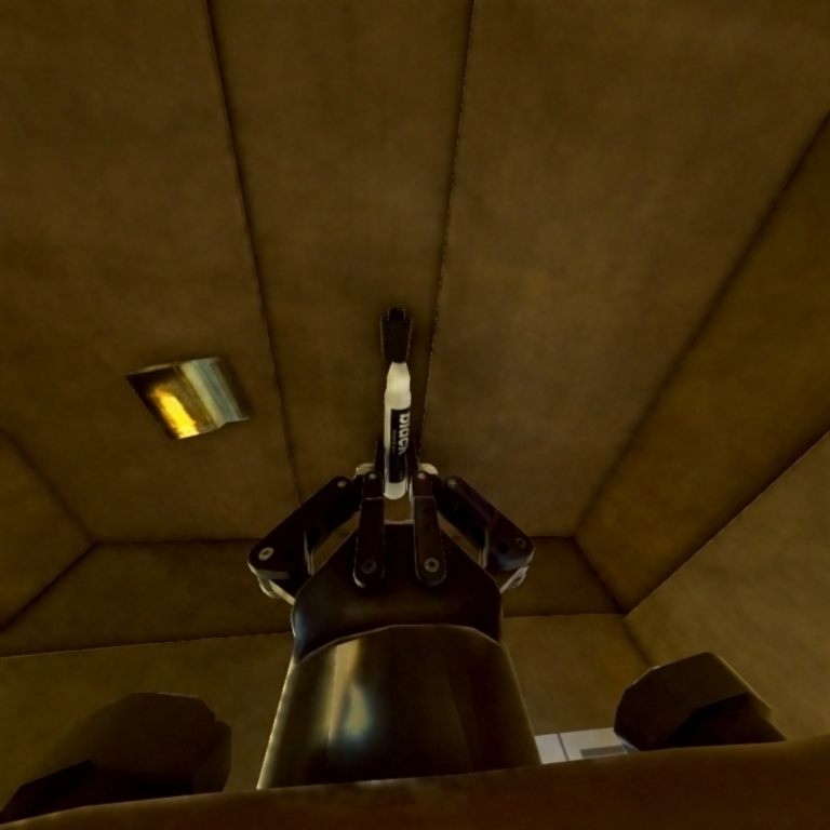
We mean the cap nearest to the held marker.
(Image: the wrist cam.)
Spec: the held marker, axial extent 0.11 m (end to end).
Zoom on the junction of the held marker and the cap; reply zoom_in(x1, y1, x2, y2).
zoom_in(350, 330, 460, 440)
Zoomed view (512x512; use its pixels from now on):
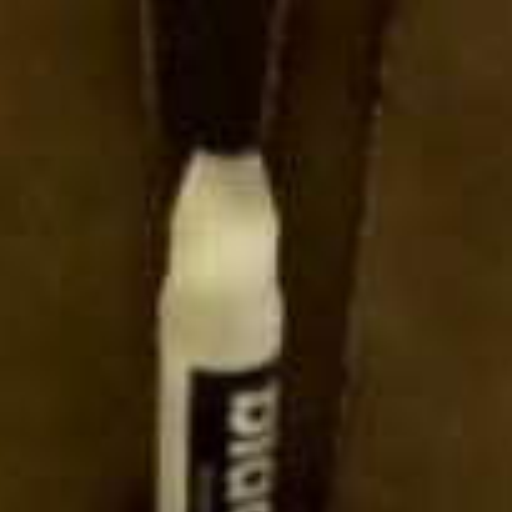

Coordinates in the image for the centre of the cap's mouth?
(208, 131)

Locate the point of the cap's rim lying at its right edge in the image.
(264, 134)

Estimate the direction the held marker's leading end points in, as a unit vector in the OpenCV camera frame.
[0.07, -0.87, -0.48]

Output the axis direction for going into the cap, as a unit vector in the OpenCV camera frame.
[0.08, -0.88, -0.48]

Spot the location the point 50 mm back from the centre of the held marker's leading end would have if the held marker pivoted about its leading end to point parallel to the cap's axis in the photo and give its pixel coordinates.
(212, 468)

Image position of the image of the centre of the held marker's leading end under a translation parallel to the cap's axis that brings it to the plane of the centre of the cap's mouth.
(228, 131)

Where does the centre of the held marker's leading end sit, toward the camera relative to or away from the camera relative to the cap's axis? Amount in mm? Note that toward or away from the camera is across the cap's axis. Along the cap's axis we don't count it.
Hard to tell from this view: somewhere between 7 mm toward and 4 mm away. A closer look or another angle would help.

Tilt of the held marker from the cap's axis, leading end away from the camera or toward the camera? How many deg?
0 degrees

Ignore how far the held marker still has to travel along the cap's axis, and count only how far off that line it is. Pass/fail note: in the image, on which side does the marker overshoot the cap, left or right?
Right

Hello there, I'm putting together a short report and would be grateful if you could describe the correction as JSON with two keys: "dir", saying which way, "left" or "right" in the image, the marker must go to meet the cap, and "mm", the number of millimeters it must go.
{"dir": "left", "mm": 3}
